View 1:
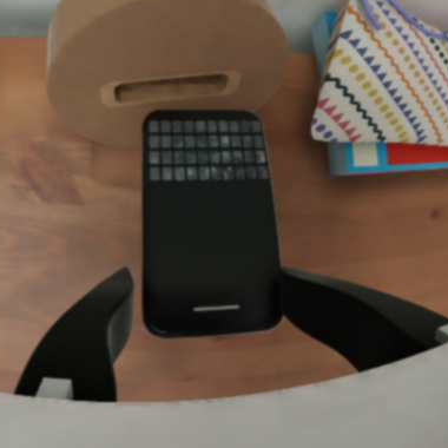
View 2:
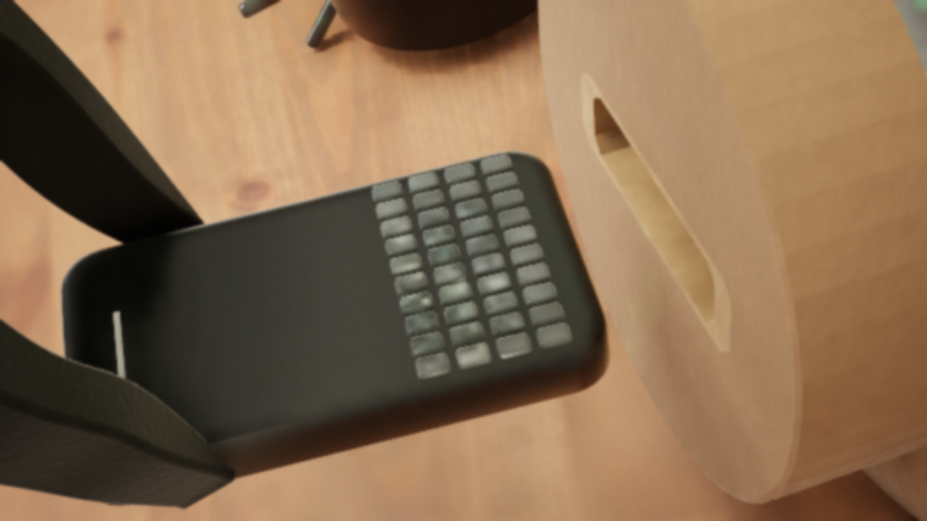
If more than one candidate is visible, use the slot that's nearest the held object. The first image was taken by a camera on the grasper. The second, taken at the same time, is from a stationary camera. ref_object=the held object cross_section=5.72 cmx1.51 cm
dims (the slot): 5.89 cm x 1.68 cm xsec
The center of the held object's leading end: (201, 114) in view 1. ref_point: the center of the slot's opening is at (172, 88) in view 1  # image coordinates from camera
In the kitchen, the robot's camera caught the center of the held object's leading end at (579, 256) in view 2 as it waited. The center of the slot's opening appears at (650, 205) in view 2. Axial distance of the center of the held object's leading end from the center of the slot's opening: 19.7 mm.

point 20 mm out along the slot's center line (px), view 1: (179, 121)
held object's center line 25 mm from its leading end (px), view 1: (205, 162)
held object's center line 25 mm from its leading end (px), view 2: (454, 287)
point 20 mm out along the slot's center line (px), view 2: (558, 234)
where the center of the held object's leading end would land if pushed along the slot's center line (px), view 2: (672, 226)
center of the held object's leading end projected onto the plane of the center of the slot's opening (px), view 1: (193, 82)
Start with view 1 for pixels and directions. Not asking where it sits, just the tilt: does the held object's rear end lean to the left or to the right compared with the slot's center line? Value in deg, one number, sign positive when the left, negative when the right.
+8
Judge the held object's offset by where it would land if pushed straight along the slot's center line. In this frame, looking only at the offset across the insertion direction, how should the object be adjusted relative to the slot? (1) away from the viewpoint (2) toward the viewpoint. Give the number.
1
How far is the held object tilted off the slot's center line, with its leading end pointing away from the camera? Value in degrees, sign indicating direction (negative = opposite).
-1
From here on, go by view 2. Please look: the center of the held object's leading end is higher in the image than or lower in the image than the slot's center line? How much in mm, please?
lower, 5.5 mm
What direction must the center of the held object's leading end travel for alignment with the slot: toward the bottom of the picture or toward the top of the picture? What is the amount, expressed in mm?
up, 5.5 mm
